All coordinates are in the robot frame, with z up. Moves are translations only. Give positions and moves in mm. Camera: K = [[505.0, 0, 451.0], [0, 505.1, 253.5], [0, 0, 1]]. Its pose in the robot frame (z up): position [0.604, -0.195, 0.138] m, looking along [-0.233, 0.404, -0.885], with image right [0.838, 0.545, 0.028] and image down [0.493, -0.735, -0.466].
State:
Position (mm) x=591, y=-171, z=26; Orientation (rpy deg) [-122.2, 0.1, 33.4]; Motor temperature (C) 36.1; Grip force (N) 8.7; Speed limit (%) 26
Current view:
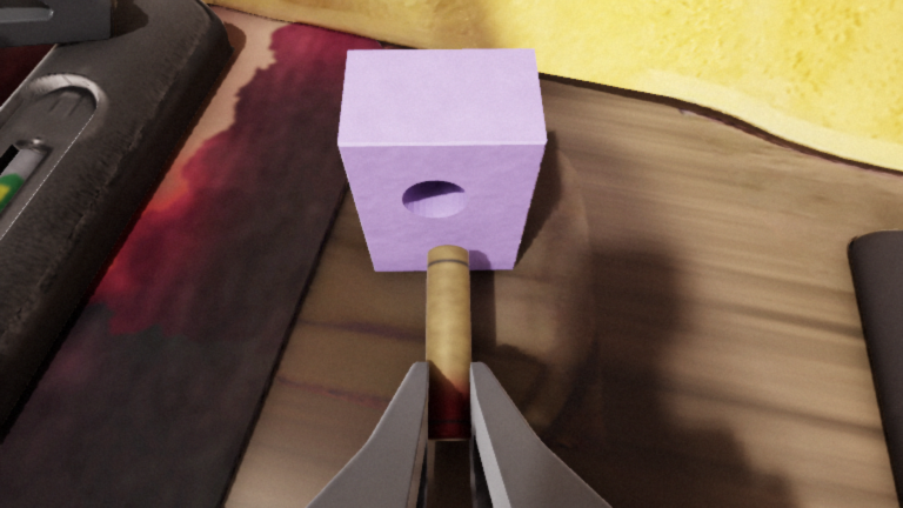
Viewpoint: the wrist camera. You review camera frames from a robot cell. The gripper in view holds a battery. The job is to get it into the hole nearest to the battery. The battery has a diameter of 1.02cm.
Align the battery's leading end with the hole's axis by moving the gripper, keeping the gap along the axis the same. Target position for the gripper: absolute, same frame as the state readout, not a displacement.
x=588, y=-173, z=36

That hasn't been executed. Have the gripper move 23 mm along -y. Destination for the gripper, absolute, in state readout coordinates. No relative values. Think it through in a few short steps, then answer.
Now at x=591, y=-171, z=26
Move by x=0, y=-23, z=0
x: 591 + 0 = 591
y: -171 - 23 = -194
z: 26 + 0 = 26
Answer: x=591, y=-194, z=26
